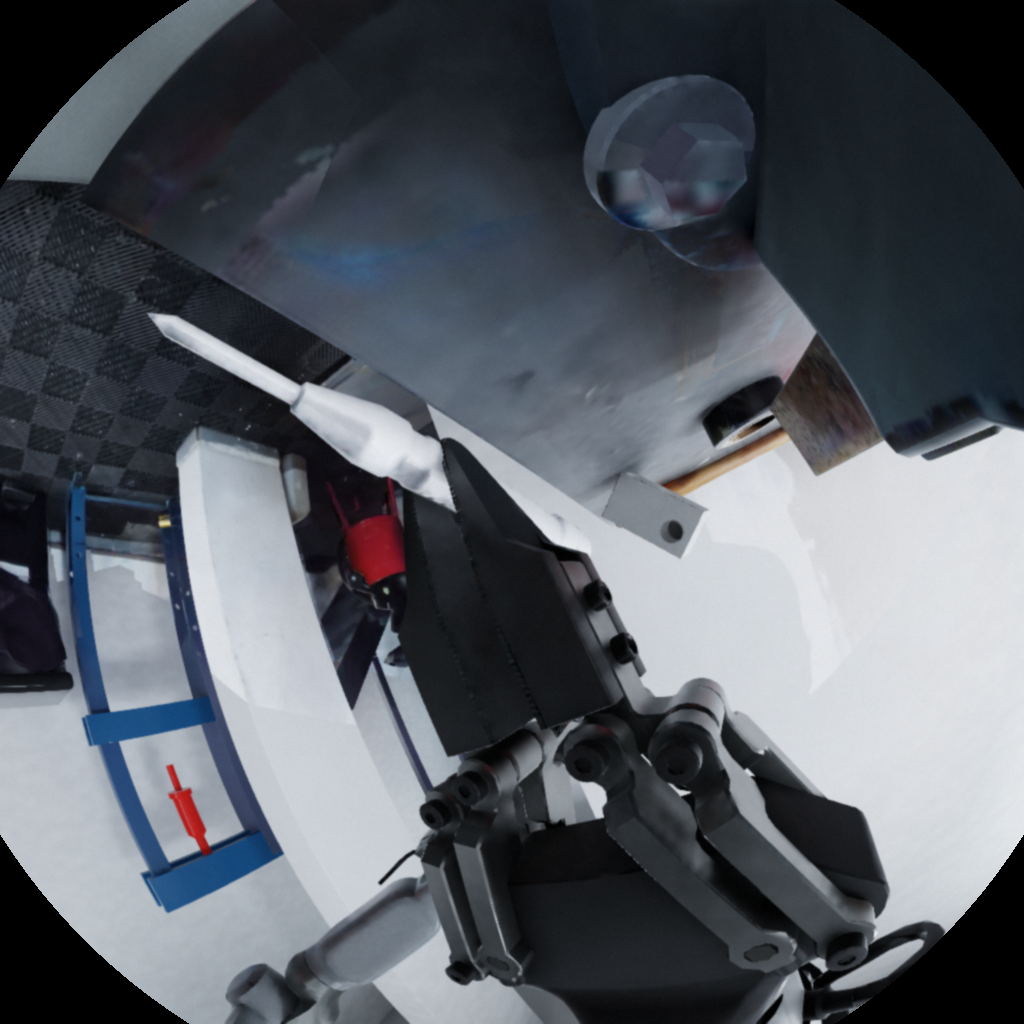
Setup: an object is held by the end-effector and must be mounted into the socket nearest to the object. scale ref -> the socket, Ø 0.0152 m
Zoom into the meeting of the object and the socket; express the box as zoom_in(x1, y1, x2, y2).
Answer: zoom_in(520, 440, 720, 640)
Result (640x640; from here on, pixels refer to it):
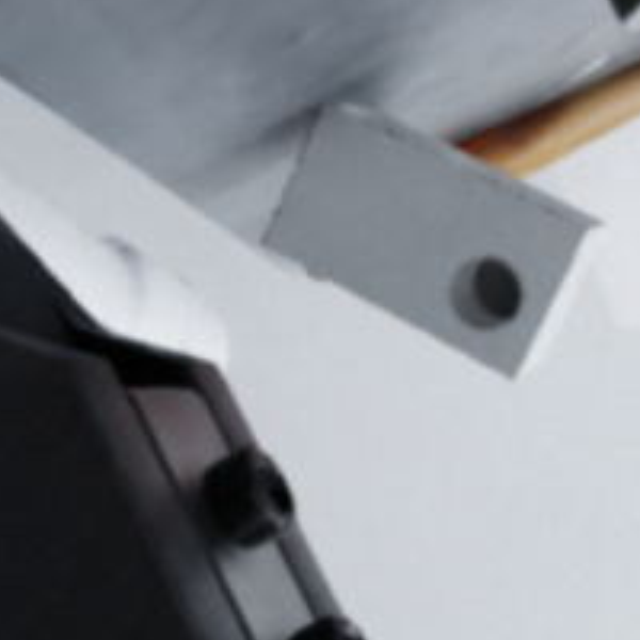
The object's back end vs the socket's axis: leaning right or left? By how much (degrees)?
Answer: left, 8 deg
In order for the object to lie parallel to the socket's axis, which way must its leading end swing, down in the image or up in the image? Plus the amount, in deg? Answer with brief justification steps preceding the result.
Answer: Leading end at (193, 358)
20 mm back along its center line: (82, 297)
If it were straight, that would be at (100, 385)
The difference has a component of 83.6 px up in the image
At about 11.23 px/mm, that's 83.6 / 11.23 = 7.4 mm
Its back end leans asin(7.4 / 20) = 22° that way, so its leading end points down in the image
So: up, 22 deg
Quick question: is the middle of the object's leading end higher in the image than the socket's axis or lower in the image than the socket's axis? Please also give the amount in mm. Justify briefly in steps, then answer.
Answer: Leading end at (193, 358), socket at (485, 293)
Gap along the axis ≈ 146.1 mm
Pushed straight in, it lands at (483, 268)
Its miss has a component of 24.7 px up in the image
Scale that way ≈ 4.97 px/mm
Offset = 24.7 / 4.97 = 5.0 mm
So: higher, 5.0 mm
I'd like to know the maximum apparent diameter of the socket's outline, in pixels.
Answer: 75 px
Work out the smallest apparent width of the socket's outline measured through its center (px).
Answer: 72 px
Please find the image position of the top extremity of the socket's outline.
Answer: (485, 255)
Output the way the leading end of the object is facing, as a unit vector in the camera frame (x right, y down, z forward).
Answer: [0.62, 0.34, 0.71]
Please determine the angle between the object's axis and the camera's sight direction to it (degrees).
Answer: 34 deg
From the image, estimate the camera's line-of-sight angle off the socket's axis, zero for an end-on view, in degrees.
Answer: 12 deg
